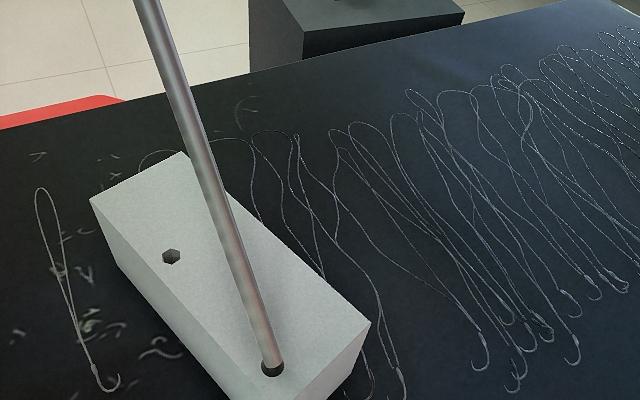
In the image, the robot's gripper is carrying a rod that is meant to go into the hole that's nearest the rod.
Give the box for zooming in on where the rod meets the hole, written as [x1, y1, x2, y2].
[230, 290, 340, 400]
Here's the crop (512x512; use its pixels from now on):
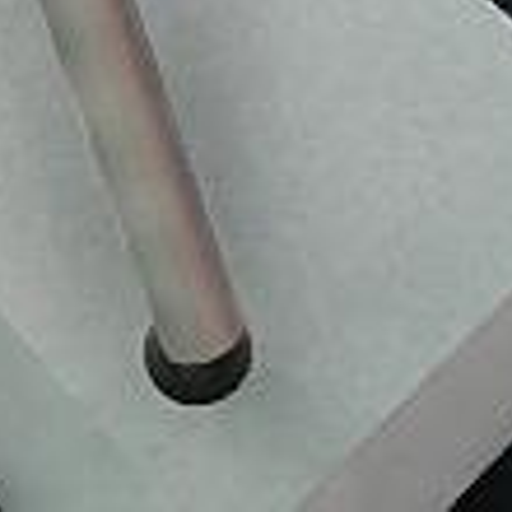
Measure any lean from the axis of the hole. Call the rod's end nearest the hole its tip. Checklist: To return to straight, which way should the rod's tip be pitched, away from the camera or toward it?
The tip should be pitched 28.7° away from the camera.
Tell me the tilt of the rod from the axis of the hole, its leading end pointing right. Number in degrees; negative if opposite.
+18.7
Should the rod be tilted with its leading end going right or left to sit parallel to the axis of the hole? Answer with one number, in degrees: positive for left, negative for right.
+18.7
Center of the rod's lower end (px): (204, 334)
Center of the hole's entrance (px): (198, 351)
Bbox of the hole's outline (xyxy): [143, 298, 252, 406]
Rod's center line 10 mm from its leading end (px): (155, 196)
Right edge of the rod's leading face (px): (246, 324)
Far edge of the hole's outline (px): (201, 297)
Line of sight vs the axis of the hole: 20.7°
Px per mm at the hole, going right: 17.1
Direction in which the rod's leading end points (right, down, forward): [0.24, 0.90, 0.36]
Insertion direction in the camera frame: [-0.10, 0.65, 0.75]
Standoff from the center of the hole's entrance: 2.0 mm
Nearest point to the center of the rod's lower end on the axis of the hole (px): (198, 338)
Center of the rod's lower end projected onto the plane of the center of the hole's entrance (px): (203, 347)
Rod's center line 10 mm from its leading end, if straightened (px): (209, 264)
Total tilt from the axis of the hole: 33.9°
